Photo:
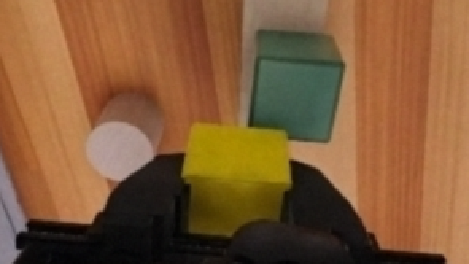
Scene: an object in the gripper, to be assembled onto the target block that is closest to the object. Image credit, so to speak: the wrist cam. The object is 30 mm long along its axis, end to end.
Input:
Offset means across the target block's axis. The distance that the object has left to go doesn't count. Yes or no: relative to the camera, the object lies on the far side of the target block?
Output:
Yes

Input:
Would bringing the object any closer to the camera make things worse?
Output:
No

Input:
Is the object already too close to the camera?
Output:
No

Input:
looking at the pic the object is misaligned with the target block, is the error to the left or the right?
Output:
to the left
